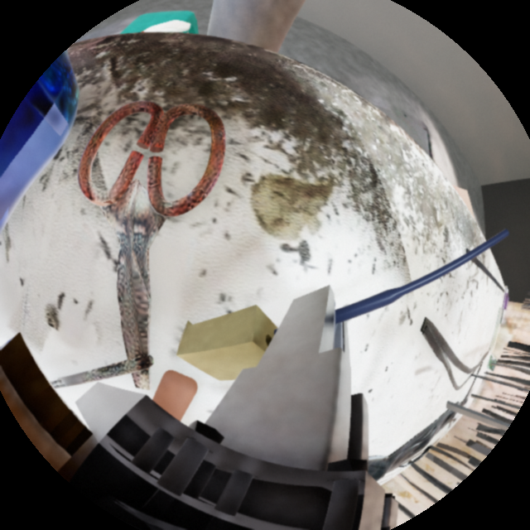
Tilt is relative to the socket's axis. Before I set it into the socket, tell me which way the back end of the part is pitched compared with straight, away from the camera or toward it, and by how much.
Toward the camera by 7°
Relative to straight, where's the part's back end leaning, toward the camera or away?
It's leaning toward the camera.
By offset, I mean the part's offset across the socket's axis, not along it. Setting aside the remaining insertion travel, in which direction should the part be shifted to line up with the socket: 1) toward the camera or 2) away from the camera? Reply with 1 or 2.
2
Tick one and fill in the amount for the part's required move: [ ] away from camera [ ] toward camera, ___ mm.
Away from camera, 2.2 mm
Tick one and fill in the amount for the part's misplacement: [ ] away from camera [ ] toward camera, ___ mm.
Toward camera, 2.2 mm
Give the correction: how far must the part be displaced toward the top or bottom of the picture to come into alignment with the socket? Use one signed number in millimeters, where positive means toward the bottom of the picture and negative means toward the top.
+2.1 mm
